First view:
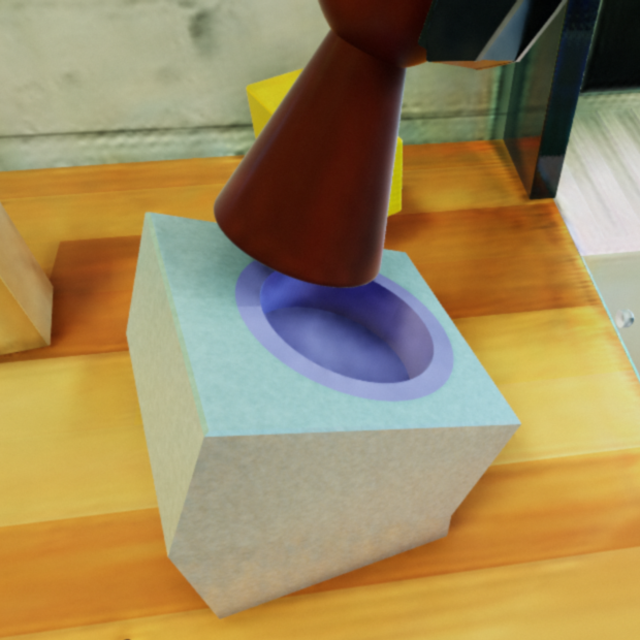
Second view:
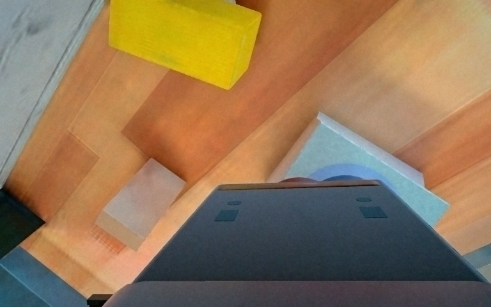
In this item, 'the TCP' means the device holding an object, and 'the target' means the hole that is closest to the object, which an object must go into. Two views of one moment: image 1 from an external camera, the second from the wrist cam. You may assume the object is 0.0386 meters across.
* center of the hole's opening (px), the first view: (351, 318)
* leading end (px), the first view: (299, 239)
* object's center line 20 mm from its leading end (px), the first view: (330, 155)
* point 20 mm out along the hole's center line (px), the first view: (384, 243)
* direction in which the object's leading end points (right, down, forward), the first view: [-0.41, 0.72, 0.56]
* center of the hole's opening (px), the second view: (344, 221)
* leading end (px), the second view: (299, 221)
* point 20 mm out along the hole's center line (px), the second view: (350, 235)
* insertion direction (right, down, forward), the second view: [0.13, -0.12, 0.98]
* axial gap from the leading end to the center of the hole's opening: 8 mm
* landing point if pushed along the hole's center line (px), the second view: (299, 216)
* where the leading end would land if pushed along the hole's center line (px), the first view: (289, 267)
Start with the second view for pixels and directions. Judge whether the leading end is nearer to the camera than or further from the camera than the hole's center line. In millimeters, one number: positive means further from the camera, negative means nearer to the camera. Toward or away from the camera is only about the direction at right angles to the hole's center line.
-6
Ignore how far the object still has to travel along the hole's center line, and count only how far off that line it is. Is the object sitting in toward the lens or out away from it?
in
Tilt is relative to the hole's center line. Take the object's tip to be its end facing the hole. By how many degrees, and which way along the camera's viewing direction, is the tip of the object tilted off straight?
2.6° away from the camera
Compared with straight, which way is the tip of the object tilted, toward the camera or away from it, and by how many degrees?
Away from the camera, 2.6°
